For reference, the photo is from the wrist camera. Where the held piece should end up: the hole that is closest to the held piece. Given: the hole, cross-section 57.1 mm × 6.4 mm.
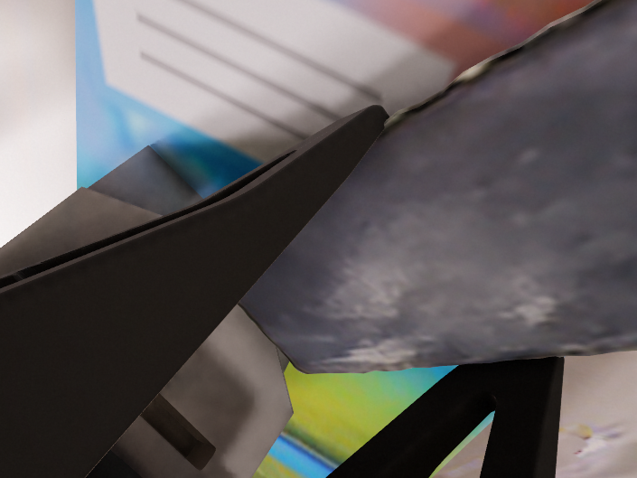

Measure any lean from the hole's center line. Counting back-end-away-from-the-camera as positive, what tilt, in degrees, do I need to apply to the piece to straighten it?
-6.2 degrees
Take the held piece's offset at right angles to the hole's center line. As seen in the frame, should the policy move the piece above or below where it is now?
Below
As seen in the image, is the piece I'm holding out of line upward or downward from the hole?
upward
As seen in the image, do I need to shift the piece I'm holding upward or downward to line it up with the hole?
downward
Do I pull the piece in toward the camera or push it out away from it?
Pull it in toward the camera, 28.8 mm.
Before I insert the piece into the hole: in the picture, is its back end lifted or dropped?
Lifted
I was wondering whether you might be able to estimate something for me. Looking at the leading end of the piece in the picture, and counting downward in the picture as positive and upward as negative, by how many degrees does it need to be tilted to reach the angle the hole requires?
-8.1°
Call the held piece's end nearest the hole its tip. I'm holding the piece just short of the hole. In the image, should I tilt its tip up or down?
Up
